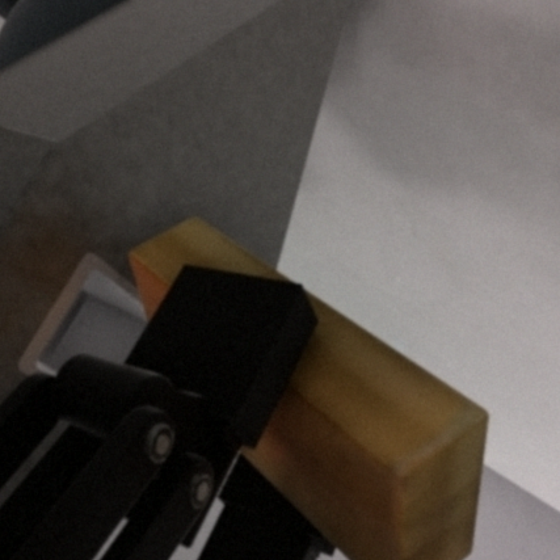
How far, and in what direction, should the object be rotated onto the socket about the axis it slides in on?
28 degrees counterclockwise
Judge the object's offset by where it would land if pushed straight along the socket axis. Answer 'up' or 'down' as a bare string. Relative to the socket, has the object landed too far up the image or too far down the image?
up
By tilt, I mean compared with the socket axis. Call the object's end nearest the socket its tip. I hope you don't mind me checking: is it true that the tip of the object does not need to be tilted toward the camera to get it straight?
No
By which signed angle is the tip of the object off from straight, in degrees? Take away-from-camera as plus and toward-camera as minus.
+5°
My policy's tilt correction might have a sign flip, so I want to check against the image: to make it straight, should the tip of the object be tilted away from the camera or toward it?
The tip should be tilted toward the camera.
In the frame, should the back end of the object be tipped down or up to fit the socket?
up
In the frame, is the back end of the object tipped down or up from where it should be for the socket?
down
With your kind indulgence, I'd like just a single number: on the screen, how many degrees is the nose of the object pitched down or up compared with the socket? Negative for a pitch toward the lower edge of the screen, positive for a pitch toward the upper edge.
+12°
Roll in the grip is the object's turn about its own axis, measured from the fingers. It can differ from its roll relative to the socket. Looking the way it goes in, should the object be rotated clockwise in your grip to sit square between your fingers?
No
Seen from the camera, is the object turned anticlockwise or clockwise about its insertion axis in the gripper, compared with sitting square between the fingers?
Clockwise
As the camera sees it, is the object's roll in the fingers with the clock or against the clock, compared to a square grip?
with the clock
